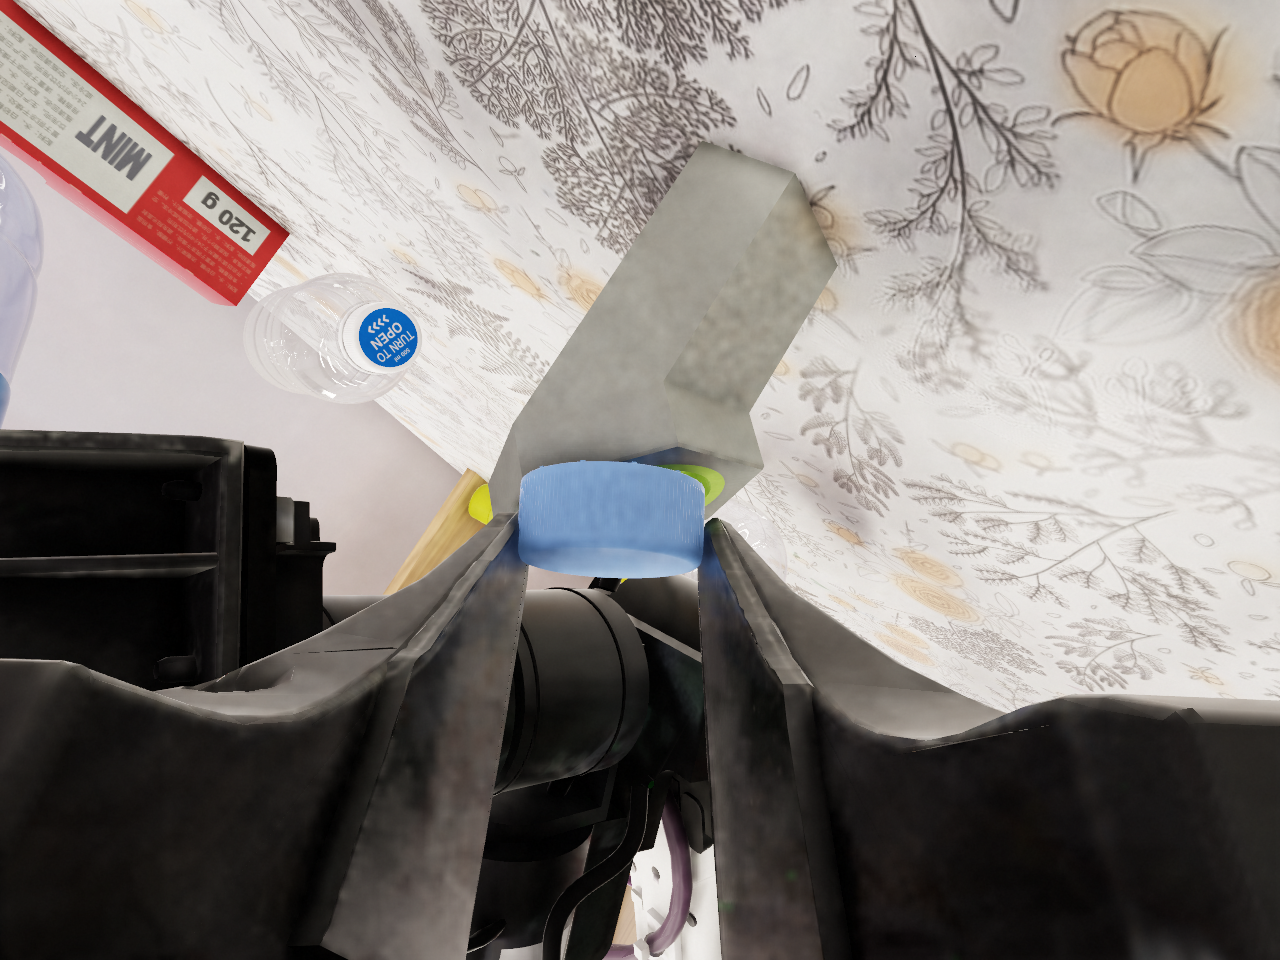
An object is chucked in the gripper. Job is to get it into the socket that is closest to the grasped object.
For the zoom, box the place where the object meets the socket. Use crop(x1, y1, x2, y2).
crop(450, 280, 890, 720)
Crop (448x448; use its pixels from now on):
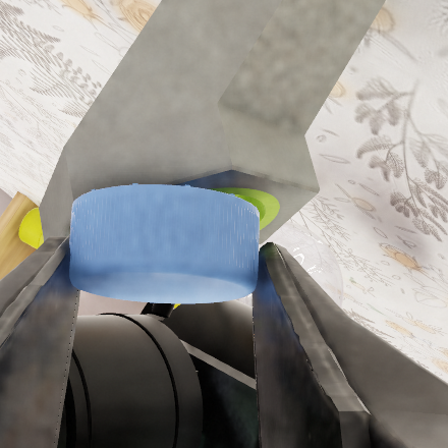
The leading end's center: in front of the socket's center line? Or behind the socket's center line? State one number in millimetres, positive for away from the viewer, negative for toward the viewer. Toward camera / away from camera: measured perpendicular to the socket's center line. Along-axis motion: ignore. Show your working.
Leading end at (166, 210), socket at (181, 229)
Gap along the axis ≈ 4.2 mm
Pushed straight in, it lands at (161, 188)
Its miss has a component of 43.6 px toward the viewer
Scale that way ≈ 1.79 px/mm
Offset = 43.6 / 1.79 = 24.4 mm
Answer: -24.4
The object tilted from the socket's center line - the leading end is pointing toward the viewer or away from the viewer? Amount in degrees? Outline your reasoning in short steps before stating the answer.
If it were straight, the object would be seen about 70° from end-on
It's seen about 75° from end-on
Its rear end leans 75 - 70 = 5° away from the viewer, so its leading end points toward the viewer
Answer: Toward, 5 deg
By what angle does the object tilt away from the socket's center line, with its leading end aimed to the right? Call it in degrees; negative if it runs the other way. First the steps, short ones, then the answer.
Leading end at (166, 210)
10 mm back along its center line: (163, 266)
If it were straight, that would be at (177, 264)
The difference has a component of 14.5 px to the left
At about 5.86 px/mm, that's 14.5 / 5.86 = 2.5 mm
Its rear end leans asin(2.5 / 10) = 14° that way, so its leading end points to the right
Answer: +14
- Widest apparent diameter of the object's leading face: 187 px
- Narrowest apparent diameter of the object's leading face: 50 px
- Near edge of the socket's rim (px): (175, 199)
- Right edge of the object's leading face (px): (259, 213)
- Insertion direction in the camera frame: [-0.21, -0.92, 0.34]
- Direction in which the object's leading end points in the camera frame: [0.04, -0.96, 0.28]
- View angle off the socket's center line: 72 deg
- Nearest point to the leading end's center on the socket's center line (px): (185, 248)
